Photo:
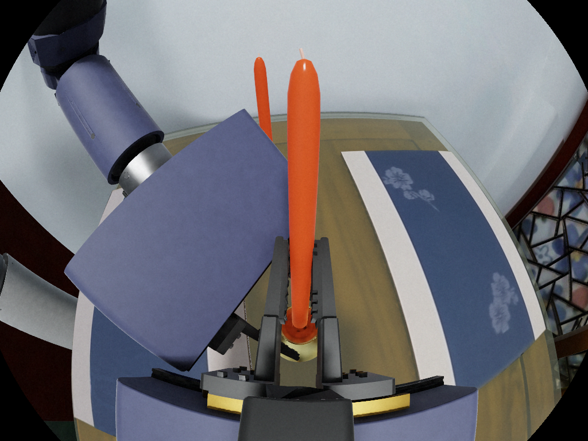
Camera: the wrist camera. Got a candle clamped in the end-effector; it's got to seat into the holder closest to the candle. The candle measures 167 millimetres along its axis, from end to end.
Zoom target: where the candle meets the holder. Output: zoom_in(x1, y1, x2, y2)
zoom_in(250, 260, 350, 360)
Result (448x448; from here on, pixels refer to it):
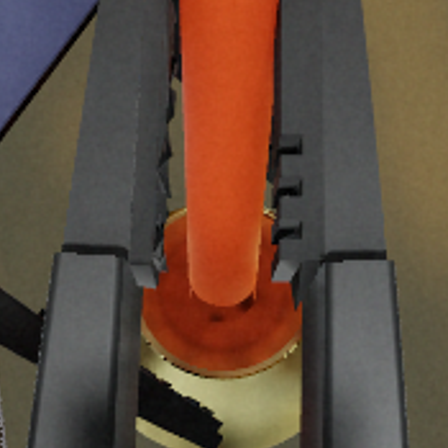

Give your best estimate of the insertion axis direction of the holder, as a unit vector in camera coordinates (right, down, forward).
[0.01, 0.58, 0.81]

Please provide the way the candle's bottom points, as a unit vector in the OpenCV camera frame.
[0.01, 0.76, 0.65]

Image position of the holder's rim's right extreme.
(306, 285)

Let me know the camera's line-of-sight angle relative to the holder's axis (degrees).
9 degrees

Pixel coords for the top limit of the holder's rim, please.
(222, 208)

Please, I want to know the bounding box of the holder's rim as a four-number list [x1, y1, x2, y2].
[140, 209, 306, 367]

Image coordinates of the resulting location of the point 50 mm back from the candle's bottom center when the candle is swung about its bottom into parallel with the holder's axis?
(227, 213)

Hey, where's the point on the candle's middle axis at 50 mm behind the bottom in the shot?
(227, 128)

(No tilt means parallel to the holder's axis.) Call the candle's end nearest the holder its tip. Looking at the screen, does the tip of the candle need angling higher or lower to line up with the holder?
Higher

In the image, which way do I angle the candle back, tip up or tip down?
Tip up

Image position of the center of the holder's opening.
(223, 287)

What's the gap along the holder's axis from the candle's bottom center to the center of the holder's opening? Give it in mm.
Can't tell exactly when looking along the axis: probably 0 to 16 mm. A side view would settle it.

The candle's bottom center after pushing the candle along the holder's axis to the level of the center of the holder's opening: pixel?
(221, 289)
